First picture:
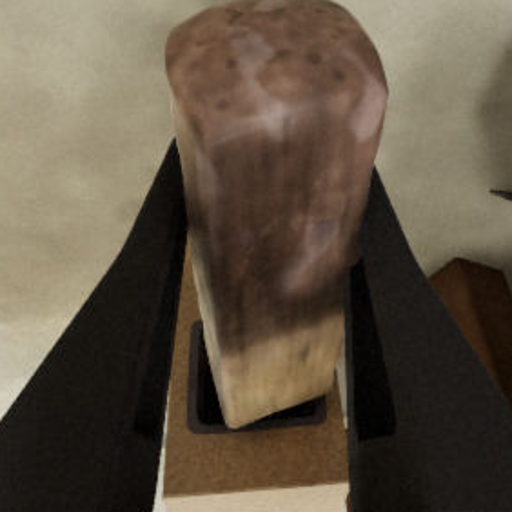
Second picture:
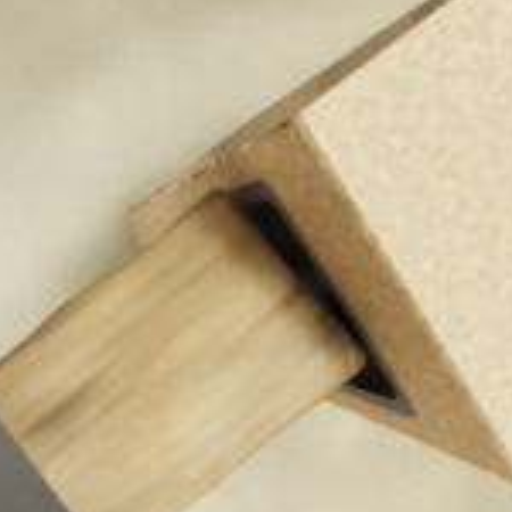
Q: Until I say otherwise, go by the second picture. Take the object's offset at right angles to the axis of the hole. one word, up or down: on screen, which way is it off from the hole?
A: up

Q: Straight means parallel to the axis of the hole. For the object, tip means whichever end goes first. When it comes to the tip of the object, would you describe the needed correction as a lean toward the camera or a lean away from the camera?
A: Toward

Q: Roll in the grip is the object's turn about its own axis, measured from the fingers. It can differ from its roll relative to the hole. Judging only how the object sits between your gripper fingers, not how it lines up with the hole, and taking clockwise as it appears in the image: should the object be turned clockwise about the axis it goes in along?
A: Yes

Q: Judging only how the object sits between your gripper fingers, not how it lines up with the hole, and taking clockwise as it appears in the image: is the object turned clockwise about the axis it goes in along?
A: No

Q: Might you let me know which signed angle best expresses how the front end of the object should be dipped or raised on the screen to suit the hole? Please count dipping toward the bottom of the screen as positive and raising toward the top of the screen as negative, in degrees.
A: +2.0°

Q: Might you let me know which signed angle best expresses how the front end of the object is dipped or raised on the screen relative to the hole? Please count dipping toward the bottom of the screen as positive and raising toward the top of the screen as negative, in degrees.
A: -2.0°

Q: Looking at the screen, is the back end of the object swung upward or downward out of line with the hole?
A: downward

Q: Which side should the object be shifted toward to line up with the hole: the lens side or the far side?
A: the far side

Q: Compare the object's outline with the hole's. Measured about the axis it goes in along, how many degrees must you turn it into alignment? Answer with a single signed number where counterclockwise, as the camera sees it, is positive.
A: -15.4 degrees
